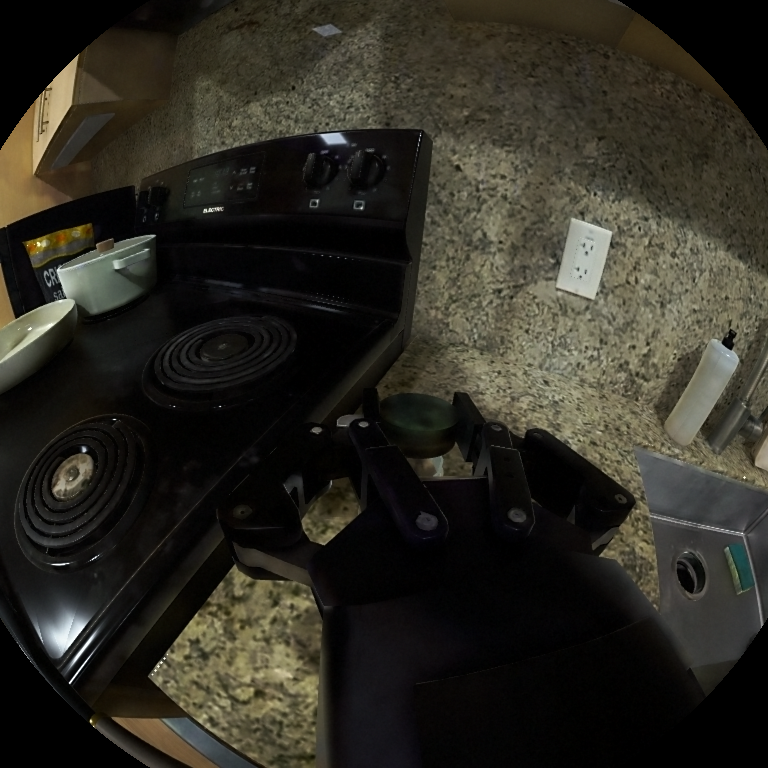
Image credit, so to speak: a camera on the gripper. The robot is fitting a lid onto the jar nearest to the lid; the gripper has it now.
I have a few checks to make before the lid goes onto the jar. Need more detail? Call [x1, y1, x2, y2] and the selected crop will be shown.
[350, 400, 470, 520]
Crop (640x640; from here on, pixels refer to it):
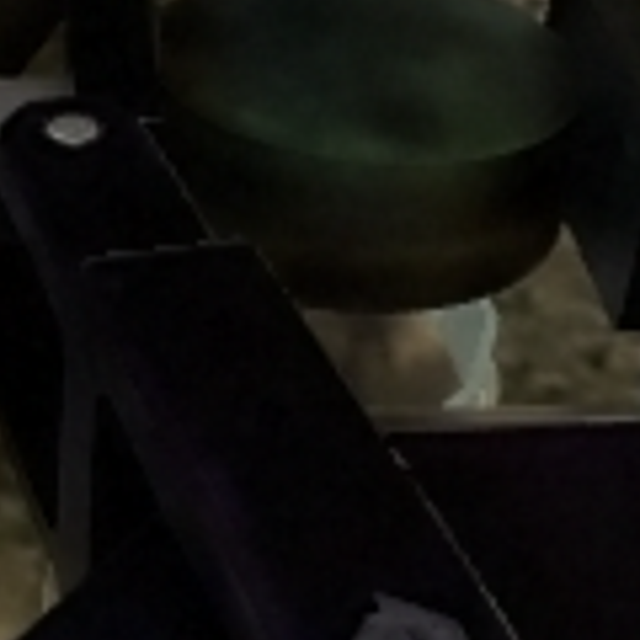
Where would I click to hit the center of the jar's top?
x=320, y=307
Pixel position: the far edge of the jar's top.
x=345, y=185
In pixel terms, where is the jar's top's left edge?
x=144, y=271
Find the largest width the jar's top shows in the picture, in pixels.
357 px
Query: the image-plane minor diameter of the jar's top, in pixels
264 px
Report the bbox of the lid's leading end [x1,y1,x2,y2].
[126, 90, 562, 315]
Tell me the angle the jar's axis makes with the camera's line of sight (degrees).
42°
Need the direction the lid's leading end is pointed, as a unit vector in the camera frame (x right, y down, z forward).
[-0.07, 0.94, 0.35]
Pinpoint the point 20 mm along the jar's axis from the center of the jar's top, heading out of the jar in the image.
x=346, y=176
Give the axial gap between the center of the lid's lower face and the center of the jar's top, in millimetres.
18 mm
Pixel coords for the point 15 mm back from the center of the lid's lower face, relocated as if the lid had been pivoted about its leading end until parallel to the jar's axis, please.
x=367, y=78
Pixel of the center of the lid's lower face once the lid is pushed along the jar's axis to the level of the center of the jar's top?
x=322, y=306
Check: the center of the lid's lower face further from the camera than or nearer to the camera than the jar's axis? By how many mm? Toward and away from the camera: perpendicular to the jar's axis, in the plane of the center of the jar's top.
0 mm
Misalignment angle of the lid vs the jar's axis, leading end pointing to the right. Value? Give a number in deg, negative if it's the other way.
3
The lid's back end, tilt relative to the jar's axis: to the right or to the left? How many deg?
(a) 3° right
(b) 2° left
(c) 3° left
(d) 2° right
c
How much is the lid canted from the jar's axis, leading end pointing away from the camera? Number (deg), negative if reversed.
-15
